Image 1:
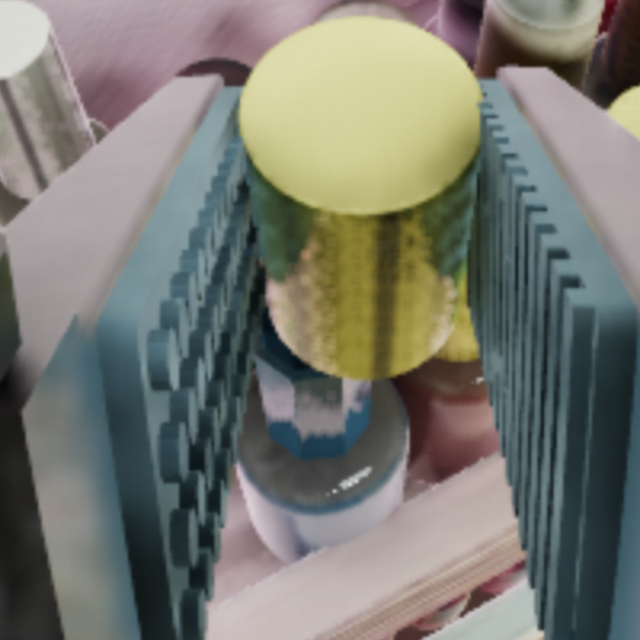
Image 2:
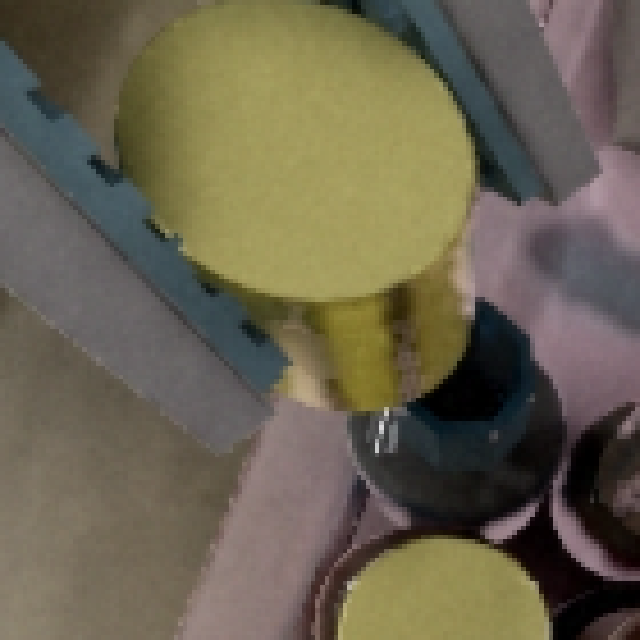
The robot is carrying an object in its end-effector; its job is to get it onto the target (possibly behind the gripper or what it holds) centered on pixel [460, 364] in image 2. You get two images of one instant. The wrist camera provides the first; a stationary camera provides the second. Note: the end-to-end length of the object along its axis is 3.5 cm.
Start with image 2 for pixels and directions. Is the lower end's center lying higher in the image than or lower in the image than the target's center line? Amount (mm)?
0 mm

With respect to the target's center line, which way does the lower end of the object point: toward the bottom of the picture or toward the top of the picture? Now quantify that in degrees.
Down, 1°

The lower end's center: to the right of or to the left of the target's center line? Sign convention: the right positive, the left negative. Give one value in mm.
-9

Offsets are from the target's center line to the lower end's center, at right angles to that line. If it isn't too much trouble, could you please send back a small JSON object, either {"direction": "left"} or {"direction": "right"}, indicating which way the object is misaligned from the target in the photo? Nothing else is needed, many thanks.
{"direction": "left"}
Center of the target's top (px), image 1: x=309, y=323
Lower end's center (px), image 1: x=364, y=292
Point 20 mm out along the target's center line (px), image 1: x=303, y=249
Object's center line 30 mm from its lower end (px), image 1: x=362, y=141
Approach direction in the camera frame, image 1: [0.02, 0.26, 0.97]
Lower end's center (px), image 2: x=348, y=300
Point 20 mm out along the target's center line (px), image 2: x=461, y=319
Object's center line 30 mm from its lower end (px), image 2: x=312, y=176
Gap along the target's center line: 22 mm
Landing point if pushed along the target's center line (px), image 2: x=365, y=355
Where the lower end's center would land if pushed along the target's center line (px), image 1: x=363, y=371

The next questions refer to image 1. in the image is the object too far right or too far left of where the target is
too far right

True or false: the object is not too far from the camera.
True

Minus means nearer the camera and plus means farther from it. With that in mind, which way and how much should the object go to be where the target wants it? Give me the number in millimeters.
+7 mm
